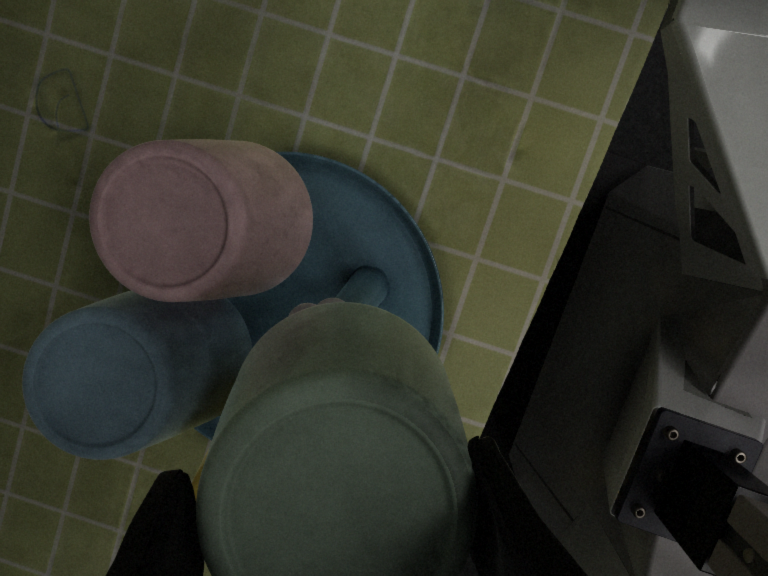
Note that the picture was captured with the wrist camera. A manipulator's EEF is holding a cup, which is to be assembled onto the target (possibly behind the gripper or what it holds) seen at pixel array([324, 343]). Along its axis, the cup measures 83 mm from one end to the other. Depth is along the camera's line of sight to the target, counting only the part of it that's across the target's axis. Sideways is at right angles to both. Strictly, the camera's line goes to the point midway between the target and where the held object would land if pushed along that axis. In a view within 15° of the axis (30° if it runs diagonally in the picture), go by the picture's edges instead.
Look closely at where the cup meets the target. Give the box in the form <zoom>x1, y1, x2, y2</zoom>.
<zoom>130, 106, 600, 576</zoom>
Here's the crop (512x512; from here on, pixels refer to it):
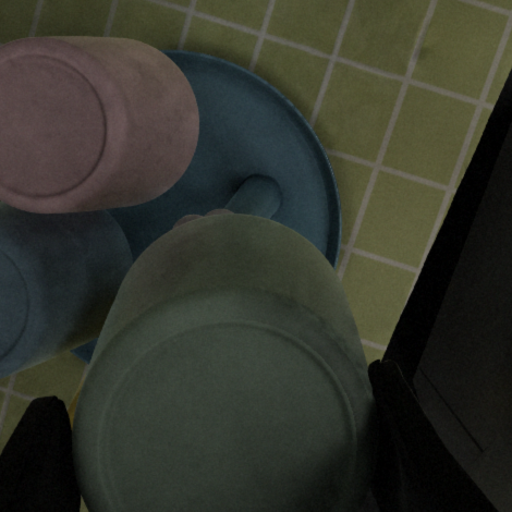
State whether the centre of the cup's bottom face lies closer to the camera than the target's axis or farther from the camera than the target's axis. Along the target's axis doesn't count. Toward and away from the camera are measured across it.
farther
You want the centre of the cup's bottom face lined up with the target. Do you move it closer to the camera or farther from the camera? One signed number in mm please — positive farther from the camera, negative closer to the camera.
-15.4
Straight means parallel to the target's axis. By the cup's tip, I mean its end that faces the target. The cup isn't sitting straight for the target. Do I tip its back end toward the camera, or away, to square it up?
Away
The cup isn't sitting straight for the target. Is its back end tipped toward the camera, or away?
Toward
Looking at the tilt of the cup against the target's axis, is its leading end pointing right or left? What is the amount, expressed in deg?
left, 3°
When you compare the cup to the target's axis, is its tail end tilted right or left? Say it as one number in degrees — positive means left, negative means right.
-3
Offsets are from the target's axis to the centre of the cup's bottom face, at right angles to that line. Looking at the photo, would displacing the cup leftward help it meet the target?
Yes
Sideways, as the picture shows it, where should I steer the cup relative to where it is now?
Further left
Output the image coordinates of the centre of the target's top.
[211, 258]
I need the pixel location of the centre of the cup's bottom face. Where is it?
[232, 334]
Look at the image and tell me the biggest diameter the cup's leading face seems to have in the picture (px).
242 px
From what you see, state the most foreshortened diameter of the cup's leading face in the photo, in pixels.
238 px
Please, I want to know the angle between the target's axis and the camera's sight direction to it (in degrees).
16°
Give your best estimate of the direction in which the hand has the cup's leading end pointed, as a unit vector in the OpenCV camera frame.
[-0.06, -0.03, 1.00]
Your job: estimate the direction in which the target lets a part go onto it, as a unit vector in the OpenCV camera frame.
[0.06, -0.13, 0.99]
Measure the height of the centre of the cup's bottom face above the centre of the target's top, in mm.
11.6 mm
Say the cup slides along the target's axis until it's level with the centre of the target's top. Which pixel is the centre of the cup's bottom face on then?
[237, 322]
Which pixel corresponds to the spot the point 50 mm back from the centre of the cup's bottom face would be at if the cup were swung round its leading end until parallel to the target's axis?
[205, 408]
